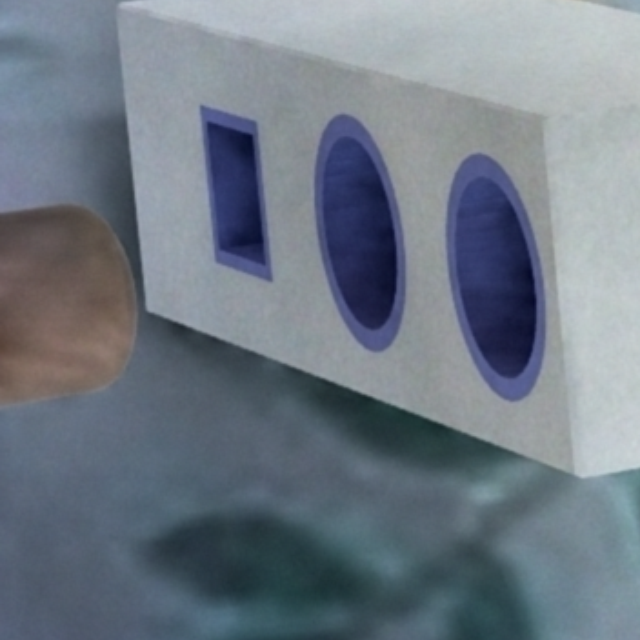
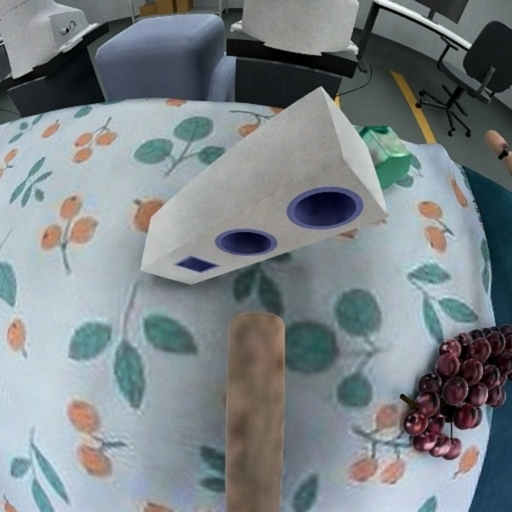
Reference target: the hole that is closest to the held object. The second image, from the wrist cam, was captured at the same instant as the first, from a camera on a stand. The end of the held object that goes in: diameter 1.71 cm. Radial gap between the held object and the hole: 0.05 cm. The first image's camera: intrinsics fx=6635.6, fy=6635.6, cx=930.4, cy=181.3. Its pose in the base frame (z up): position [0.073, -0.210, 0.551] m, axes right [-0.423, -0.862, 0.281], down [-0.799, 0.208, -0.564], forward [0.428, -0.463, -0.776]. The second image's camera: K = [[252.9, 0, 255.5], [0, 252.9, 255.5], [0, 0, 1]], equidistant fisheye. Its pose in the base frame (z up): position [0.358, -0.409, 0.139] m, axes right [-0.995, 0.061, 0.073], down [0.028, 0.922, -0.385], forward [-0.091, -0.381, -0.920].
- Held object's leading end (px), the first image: (125, 289)
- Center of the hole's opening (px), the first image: (359, 233)
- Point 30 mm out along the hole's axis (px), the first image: (51, 282)
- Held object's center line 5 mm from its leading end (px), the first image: (72, 298)
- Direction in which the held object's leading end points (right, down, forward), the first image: [0.89, -0.14, 0.43]
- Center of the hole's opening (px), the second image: (246, 243)
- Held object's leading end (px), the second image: (257, 312)
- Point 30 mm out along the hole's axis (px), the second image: (243, 329)
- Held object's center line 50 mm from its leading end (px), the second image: (254, 466)
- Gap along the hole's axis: 25 mm
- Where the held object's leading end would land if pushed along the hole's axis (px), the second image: (258, 240)
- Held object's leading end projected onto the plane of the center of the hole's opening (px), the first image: (381, 248)
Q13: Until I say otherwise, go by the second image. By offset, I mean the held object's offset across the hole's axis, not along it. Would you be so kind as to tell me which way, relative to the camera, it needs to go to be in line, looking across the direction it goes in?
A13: Away from the camera
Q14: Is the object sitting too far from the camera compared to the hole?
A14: No
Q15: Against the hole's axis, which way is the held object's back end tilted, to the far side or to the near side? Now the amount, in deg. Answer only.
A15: 0°
